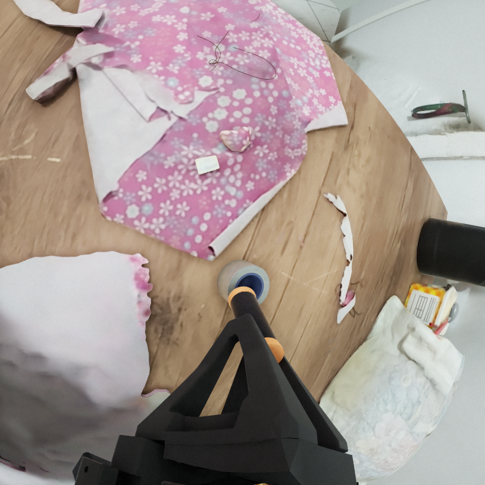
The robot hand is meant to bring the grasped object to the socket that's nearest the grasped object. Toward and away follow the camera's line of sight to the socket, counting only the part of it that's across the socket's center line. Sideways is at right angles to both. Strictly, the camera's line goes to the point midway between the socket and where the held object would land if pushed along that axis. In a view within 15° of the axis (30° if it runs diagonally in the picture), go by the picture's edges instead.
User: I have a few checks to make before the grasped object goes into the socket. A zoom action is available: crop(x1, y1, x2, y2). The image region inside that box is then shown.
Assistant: crop(190, 230, 290, 330)
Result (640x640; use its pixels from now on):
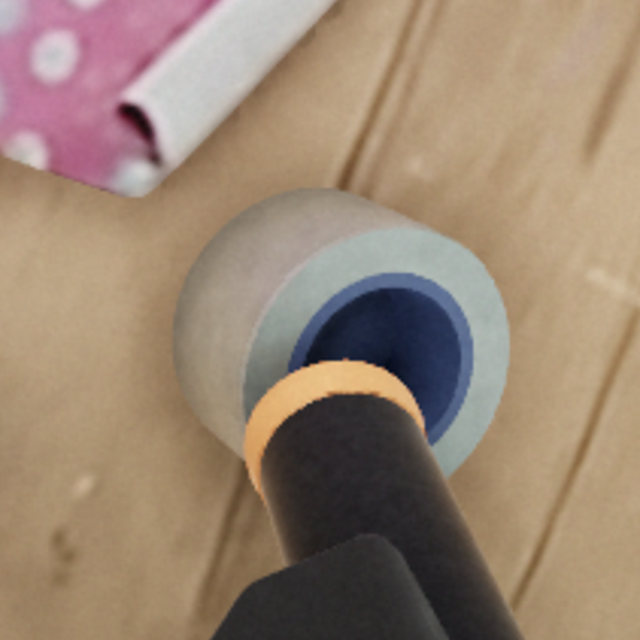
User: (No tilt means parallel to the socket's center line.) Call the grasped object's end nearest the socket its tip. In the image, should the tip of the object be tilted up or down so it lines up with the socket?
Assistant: down
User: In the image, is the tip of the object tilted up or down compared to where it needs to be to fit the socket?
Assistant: up
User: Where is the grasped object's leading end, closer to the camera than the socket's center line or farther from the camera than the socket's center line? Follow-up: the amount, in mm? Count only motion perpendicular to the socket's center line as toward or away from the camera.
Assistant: Closer, 5.7 mm
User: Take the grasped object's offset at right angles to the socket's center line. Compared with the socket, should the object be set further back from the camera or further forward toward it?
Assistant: Further back
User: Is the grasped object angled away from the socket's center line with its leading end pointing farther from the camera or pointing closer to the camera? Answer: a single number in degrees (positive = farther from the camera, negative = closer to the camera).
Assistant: 5
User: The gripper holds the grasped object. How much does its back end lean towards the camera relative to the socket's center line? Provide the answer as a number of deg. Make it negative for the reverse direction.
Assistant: 5
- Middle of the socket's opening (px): [382, 375]
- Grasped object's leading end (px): [331, 435]
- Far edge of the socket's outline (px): [441, 417]
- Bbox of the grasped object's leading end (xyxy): [243, 358, 418, 508]
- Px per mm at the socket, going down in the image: 8.9
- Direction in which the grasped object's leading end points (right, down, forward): [-0.21, -0.32, 0.92]
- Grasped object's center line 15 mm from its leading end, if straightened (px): [402, 488]
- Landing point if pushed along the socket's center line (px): [303, 414]
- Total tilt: 18°
